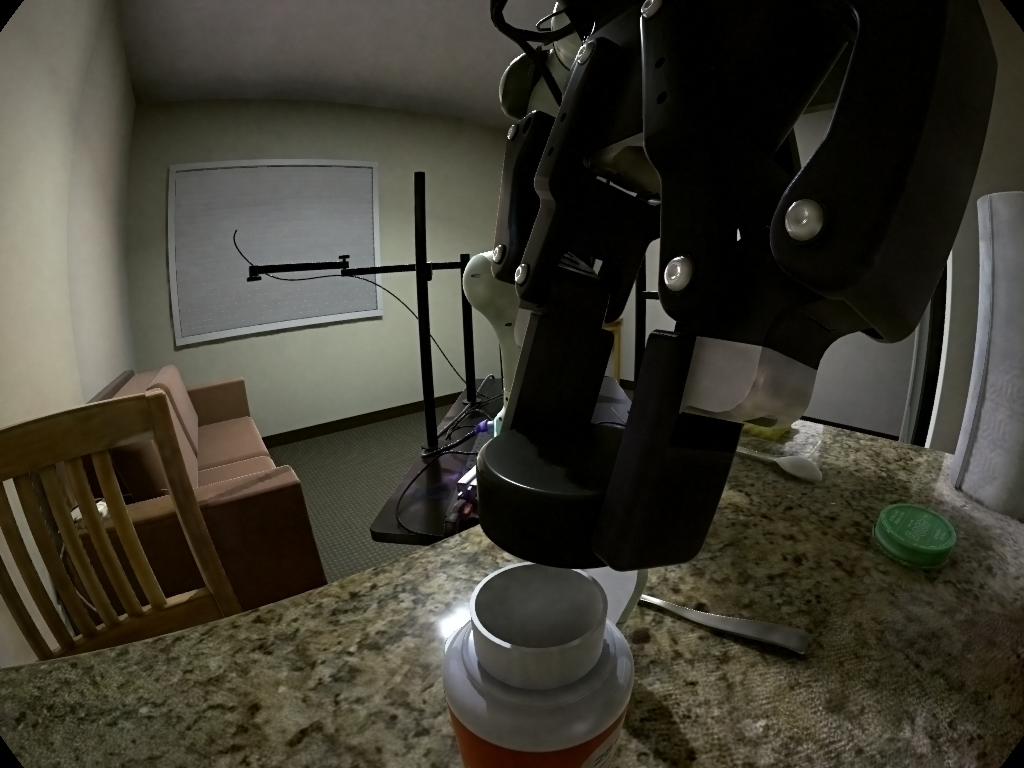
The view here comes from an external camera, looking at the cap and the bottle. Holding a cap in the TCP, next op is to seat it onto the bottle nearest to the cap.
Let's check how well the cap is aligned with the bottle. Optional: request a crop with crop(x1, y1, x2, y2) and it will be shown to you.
crop(390, 370, 770, 750)
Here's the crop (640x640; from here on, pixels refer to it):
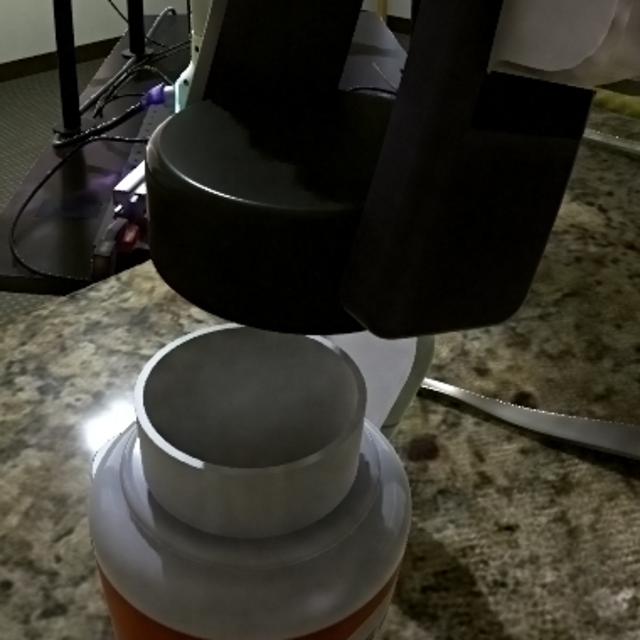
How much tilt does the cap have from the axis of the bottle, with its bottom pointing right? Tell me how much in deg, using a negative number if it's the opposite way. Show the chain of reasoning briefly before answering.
Bottom at (307, 241)
10 mm back along its center line: (312, 170)
If it were straight, that would be at (310, 170)
The difference has a component of 2.1 px right
At about 8.28 px/mm, that's 2.1 / 8.28 = 0.3 mm
Its top leans asin(0.3 / 10) = 2° that way, so its bottom points left
=> -2
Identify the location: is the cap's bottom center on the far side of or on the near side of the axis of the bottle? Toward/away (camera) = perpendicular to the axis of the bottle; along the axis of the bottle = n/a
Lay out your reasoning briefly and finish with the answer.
Bottom at (307, 241), bottle at (249, 390)
Gap along the axis ≈ 21.8 mm
Pushed straight on, it lands at (302, 370)
Its miss has a component of 20.9 px to the far side
Scale that way ≈ 4.69 px/mm
Offset = 20.9 / 4.69 = 4.5 mm
=> Far side
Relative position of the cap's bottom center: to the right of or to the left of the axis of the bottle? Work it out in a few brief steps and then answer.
Bottom at (307, 241), bottle at (249, 390)
Gap along the axis ≈ 21.8 mm
Pushed straight on, it lands at (302, 370)
Its miss has a component of 52.1 px right
Scale that way ≈ 7.25 px/mm
Offset = 52.1 / 7.25 = 7.2 mm
=> Right
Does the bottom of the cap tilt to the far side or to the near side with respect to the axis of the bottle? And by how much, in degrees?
Near side, 1°
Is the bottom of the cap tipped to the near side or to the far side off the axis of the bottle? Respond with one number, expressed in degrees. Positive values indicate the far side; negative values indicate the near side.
-1
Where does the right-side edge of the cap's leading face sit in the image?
(462, 240)
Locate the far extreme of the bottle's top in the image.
(254, 321)
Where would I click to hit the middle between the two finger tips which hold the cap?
(318, 232)
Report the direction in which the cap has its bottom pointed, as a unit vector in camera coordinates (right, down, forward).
[0.01, 0.97, 0.23]
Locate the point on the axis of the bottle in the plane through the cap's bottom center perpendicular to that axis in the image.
(249, 259)
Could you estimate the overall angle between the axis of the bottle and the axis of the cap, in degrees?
2°
